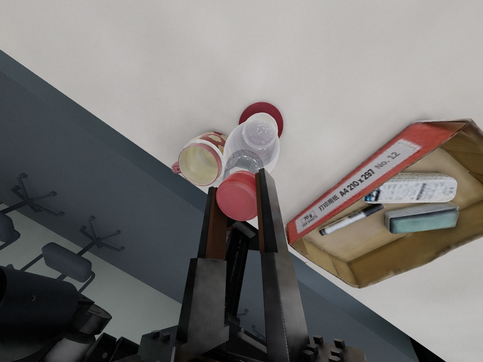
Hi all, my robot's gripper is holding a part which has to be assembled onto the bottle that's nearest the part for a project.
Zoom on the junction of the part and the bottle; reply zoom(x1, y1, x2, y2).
zoom(200, 140, 300, 240)
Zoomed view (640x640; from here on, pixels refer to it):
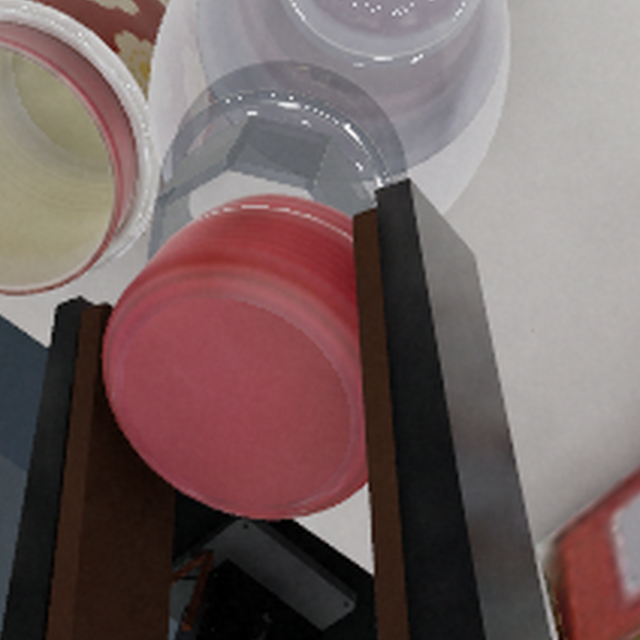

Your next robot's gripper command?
Swing the part's back end 8° to the right, pivoting on its leading end. Shift the part 0.63 cm to the left and 0.21 cm nearer to the camera. Then guide it straight on.

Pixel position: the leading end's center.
(287, 321)

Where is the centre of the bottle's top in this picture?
(250, 264)

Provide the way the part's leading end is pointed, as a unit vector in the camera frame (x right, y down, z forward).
[0.31, -0.41, 0.85]

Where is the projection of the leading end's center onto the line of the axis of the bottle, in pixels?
(241, 287)

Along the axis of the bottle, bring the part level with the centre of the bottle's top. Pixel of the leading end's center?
(295, 296)

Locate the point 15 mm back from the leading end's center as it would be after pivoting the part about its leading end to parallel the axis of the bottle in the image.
(262, 398)
